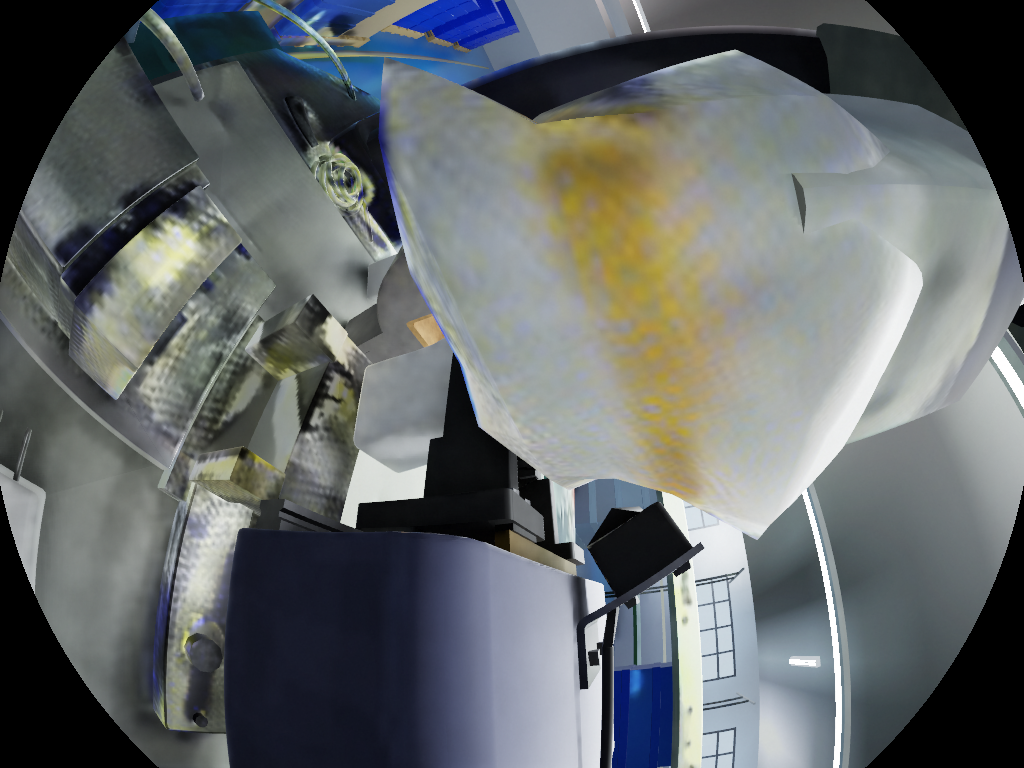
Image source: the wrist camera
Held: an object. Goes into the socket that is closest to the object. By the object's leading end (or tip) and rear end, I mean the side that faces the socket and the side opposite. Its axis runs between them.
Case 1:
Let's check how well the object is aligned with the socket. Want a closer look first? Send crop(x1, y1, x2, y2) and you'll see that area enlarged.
crop(290, 270, 570, 550)
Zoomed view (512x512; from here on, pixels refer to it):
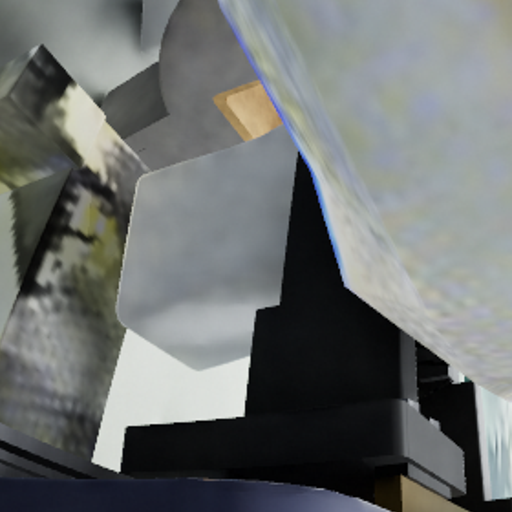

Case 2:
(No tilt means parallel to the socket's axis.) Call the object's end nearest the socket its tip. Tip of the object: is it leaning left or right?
Left.

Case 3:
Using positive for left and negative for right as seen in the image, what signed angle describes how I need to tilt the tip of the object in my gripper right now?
-9°

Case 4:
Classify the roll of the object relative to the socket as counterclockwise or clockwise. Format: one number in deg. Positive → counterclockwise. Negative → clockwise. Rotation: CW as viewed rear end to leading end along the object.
-3

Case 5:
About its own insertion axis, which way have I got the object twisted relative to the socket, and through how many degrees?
Clockwise, through 3 degrees.

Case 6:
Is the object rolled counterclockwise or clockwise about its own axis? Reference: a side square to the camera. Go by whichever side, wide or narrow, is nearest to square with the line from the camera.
Counterclockwise

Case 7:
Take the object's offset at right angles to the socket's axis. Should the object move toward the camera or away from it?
away

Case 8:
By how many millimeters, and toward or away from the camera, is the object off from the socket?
4.0 mm toward the camera.

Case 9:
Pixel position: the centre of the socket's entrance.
(347, 108)

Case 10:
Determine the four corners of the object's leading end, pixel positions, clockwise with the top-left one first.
(137, 172), (374, 83), (422, 170), (207, 238)

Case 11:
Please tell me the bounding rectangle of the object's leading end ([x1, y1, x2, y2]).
[137, 83, 422, 238]

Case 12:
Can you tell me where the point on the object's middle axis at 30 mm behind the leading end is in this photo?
(277, 276)

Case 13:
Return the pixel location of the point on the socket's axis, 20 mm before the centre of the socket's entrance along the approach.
(339, 160)

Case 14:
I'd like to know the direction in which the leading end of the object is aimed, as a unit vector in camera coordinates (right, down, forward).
[-0.10, -0.79, 0.60]

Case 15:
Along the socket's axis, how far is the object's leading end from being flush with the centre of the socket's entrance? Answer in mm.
30.6 mm

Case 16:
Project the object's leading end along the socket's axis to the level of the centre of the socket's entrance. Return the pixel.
(299, 87)

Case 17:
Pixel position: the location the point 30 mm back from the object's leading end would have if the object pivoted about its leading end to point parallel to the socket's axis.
(255, 274)

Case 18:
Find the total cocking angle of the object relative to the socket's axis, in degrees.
9°
